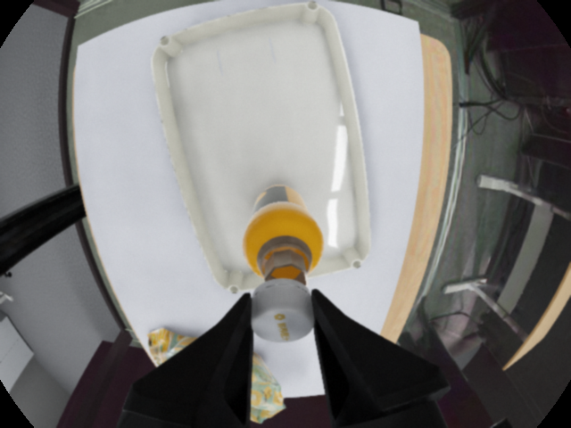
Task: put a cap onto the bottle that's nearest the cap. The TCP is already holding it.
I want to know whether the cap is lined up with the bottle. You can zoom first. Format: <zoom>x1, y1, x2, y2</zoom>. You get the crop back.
<zoom>240, 250, 350, 360</zoom>
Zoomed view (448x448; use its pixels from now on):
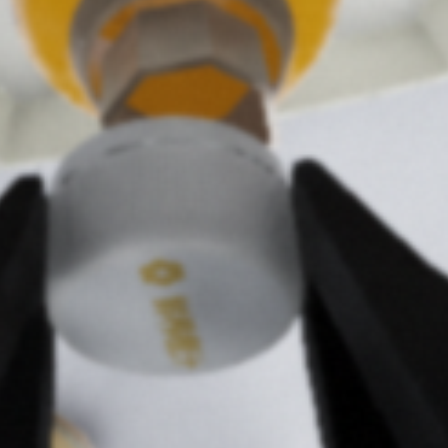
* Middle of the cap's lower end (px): (169, 199)
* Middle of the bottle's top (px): (192, 131)
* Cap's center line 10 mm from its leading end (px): (172, 258)
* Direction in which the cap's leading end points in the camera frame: [-0.05, -0.46, 0.88]
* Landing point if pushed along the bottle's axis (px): (165, 143)

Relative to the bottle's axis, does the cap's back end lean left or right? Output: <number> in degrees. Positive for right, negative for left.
-1

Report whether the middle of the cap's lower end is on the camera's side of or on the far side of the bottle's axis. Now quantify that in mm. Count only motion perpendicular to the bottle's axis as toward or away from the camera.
2 mm to the far side

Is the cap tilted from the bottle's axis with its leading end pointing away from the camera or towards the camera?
Towards

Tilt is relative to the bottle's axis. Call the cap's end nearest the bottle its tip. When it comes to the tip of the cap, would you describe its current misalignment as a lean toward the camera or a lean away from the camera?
Toward

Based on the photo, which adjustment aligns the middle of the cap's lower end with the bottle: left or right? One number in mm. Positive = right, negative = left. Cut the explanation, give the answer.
4

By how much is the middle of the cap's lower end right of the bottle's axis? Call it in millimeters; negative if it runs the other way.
-4
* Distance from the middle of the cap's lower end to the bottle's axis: 4 mm
